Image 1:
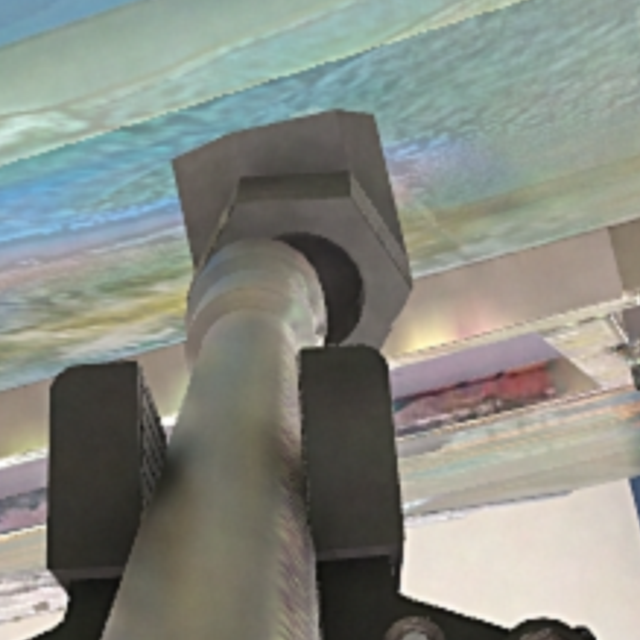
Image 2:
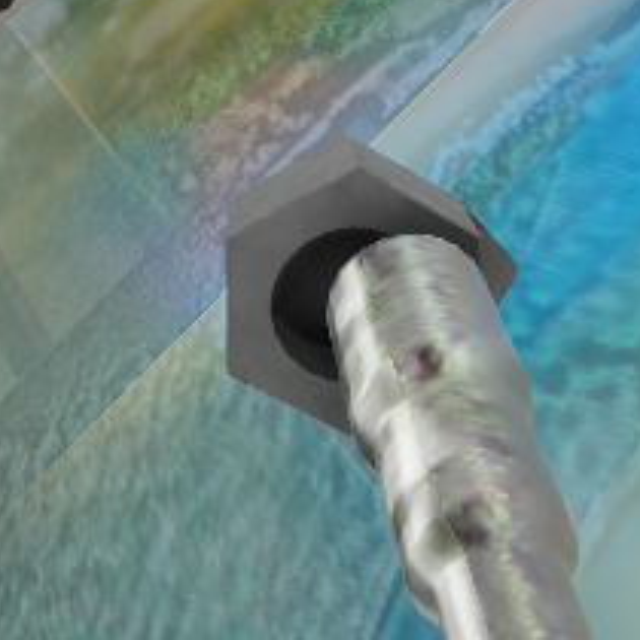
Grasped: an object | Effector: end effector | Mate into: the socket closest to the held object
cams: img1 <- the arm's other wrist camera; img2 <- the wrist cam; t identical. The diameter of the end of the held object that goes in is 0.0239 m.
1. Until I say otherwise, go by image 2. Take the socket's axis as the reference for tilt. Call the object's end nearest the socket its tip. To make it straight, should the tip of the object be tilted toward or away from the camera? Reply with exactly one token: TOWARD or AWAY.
AWAY
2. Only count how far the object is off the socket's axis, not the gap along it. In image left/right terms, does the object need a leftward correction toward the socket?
Yes
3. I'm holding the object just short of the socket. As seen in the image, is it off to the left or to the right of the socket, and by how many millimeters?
To the right, 7.6 mm
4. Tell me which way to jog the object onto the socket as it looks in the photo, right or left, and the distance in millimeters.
Left, 7.6 millimeters
